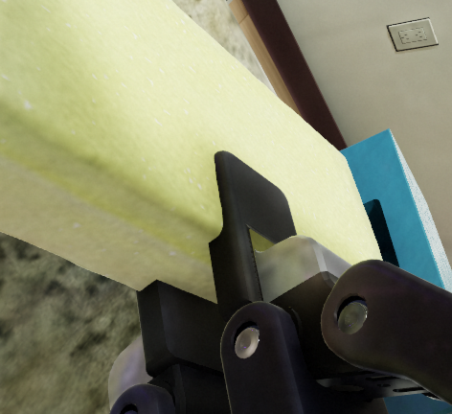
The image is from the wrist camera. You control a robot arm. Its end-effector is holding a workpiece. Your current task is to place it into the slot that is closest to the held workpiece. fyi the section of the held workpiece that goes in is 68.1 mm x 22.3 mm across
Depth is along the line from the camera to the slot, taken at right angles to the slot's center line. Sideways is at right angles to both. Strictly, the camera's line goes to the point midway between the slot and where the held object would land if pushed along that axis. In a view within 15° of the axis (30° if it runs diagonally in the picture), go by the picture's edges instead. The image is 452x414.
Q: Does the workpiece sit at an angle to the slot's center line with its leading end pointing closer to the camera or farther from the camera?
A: Farther
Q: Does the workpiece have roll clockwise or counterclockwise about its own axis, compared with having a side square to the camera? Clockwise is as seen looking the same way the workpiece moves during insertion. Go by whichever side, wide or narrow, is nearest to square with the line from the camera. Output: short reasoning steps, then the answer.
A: Across its leading end, its midline runs from [317, 276] to [378, 240]
Square to the camera, that would run from [326, 290] to [368, 228]
So it's rolled about 31° clockwise
Answer: Clockwise
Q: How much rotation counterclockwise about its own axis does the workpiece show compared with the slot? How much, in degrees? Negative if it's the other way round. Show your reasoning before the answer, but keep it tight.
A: Across its leading end, its midline runs from [317, 276] to [378, 240]
Matched to the slot, that would run from [317, 276] to [378, 240]
So it's rolled about 0°
Answer: 0
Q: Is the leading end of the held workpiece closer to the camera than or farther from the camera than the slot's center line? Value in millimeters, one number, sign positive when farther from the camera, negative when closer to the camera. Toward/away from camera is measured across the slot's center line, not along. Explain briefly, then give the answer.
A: Leading end at [347, 259], slot at [364, 285]
Gap along the axis ≈ 11.5 mm
Pushed straight in, it lands at [363, 281]
Its miss has a component of 4.3 px farther from the camera
Scale that way ≈ 2.4 px/mm
Offset = 4.3 / 2.4 = 1.8 mm
Answer: 1.8
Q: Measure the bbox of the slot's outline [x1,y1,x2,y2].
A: [316, 196, 428, 400]
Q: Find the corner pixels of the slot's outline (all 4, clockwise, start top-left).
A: [316, 224], [379, 196], [428, 367], [345, 400]
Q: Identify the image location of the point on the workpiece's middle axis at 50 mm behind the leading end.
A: [234, 180]
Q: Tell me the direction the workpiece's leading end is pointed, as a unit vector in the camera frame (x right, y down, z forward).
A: [0.51, 0.42, 0.75]
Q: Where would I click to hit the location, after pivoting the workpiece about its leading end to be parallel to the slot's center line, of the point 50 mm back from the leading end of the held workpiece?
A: [262, 133]
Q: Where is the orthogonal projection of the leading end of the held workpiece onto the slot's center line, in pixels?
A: [349, 263]
